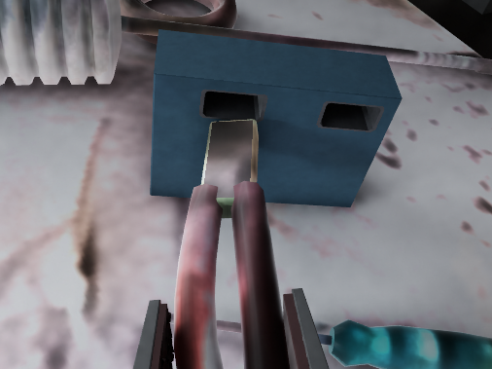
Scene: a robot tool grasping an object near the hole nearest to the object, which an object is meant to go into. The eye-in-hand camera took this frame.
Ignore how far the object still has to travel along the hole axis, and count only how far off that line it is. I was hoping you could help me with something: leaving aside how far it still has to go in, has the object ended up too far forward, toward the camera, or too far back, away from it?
back
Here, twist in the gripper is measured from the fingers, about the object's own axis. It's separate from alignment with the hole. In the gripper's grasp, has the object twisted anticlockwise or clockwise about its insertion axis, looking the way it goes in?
Anticlockwise
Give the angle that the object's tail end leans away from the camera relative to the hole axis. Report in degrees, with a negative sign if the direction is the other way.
-5
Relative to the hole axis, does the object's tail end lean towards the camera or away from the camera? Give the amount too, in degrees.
5° towards
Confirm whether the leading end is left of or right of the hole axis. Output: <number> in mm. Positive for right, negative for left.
-0.6
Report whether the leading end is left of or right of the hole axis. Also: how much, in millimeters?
0.6 mm left
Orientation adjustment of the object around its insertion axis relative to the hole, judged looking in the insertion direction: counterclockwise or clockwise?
clockwise
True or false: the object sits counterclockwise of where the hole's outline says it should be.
True.
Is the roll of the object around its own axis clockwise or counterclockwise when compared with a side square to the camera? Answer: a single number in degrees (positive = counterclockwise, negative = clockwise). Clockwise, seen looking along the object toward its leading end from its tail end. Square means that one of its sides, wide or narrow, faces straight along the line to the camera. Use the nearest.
6
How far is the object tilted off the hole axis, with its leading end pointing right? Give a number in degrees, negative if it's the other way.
1
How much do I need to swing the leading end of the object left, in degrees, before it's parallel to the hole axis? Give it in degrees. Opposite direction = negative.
1
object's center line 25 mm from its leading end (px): (233, 163)
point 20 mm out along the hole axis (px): (234, 136)
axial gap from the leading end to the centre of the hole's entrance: 2.7 mm
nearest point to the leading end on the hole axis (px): (233, 110)
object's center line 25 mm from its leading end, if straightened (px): (234, 167)
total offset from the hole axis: 11.3 mm
